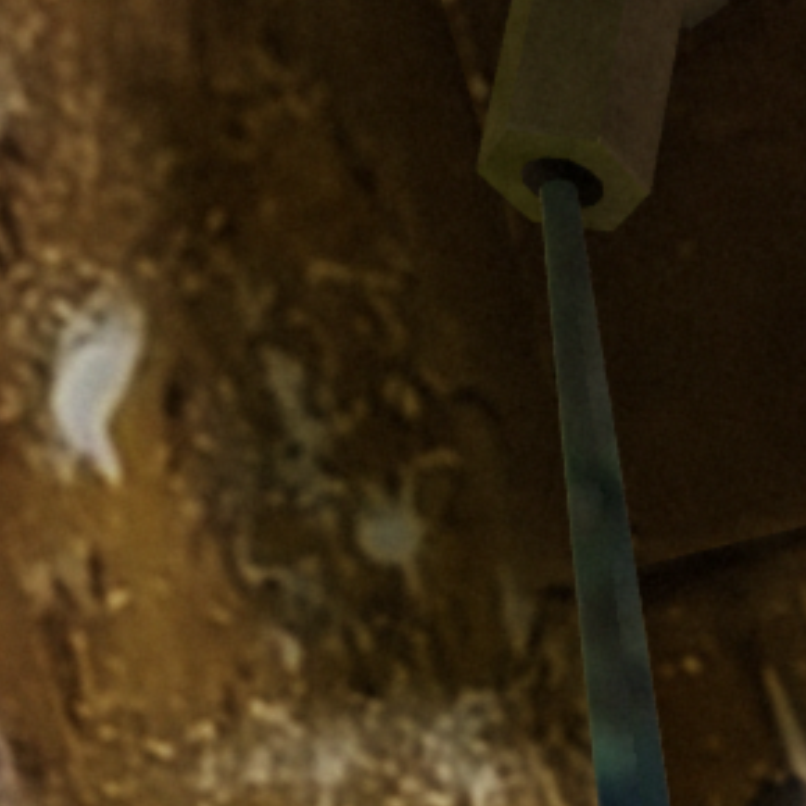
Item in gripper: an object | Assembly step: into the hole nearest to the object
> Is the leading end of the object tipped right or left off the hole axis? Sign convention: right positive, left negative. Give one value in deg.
-16

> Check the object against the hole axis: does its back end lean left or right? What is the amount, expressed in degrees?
16 degrees right

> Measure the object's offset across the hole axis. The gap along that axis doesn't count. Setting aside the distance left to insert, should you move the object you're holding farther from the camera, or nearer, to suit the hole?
Farther

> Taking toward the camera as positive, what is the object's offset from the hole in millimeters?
2.1 mm

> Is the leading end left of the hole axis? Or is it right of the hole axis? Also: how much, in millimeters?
0.3 mm left

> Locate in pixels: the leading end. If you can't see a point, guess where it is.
(558, 189)

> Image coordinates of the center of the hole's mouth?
(562, 183)

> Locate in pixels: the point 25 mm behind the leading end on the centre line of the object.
(588, 437)

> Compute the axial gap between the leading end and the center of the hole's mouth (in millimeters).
2.1

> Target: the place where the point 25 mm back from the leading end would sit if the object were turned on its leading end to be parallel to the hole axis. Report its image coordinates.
(511, 431)

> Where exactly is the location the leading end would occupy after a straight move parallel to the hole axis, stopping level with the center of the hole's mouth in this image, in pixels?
(562, 170)

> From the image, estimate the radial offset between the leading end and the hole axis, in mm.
2.1

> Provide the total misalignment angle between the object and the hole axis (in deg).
16
